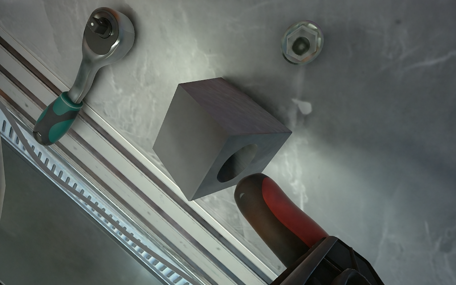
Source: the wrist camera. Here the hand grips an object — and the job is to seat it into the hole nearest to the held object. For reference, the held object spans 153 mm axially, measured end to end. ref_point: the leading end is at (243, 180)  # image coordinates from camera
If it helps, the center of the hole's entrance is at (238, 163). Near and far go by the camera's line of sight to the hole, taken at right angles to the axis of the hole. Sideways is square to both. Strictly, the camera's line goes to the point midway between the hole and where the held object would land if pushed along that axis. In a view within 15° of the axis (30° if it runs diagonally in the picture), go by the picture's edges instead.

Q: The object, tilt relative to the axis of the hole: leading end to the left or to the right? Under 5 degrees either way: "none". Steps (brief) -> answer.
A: Leading end at (243, 180)
30 mm back along its center line: (293, 236)
If it were straight, that would be at (293, 236)
The difference has a component of 0.1 px to the right
At about 2.57 px/mm, that's 0.1 / 2.57 = 0.0 mm
Its back end leans asin(0.0 / 30) = 0° that way
=> none

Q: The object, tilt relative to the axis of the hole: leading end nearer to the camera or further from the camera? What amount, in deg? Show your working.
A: If it were straight, the object would be seen about 73° from end-on
It's seen about 75° from end-on
Its back end leans 75 - 73 = 2° further from the camera, so its leading end points nearer to the camera
=> nearer, 2 degrees

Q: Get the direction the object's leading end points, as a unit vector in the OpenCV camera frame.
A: [-0.63, -0.65, 0.43]

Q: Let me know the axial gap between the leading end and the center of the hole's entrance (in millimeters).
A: 7.6 mm

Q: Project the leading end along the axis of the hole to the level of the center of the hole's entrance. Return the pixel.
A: (232, 169)
